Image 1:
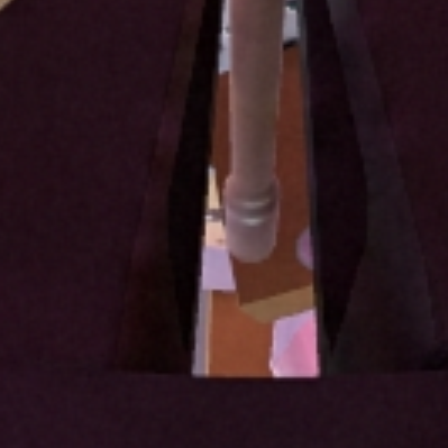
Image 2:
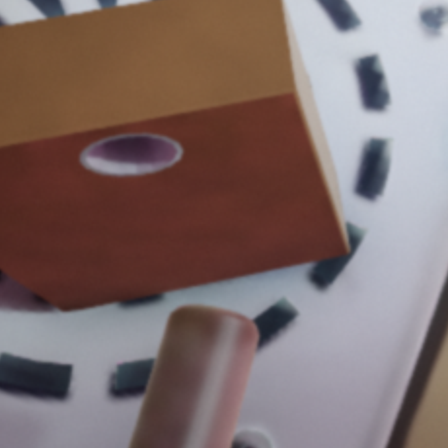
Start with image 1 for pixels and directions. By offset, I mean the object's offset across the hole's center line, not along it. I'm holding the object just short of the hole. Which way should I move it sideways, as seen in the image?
Right.
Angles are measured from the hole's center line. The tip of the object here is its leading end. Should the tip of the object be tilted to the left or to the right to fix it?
The tip should be tilted to the right.
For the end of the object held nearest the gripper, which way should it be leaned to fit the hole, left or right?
left
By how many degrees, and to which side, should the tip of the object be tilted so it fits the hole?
21° to the right
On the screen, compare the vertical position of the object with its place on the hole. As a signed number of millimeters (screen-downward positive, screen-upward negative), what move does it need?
-6.2 mm
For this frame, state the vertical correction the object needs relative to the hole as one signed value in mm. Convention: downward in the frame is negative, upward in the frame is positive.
+6.2 mm
